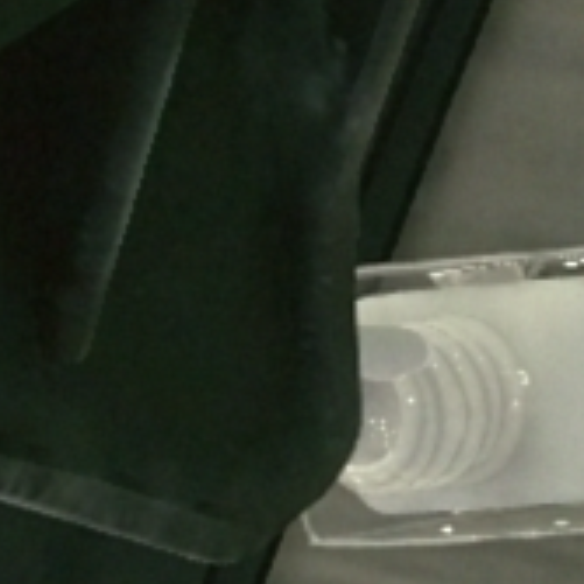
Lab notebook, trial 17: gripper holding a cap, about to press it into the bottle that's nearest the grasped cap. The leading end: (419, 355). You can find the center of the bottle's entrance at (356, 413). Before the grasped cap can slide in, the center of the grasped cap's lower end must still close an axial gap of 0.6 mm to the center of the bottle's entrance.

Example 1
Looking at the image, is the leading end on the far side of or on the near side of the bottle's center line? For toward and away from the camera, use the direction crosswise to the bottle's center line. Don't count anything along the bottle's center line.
Near side

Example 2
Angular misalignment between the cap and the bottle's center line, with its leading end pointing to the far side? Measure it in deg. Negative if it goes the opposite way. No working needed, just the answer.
2
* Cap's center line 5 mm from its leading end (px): (378, 352)
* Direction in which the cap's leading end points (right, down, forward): [0.54, 0.05, 0.84]
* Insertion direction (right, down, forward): [0.55, -0.05, 0.83]
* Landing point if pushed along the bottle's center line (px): (424, 354)
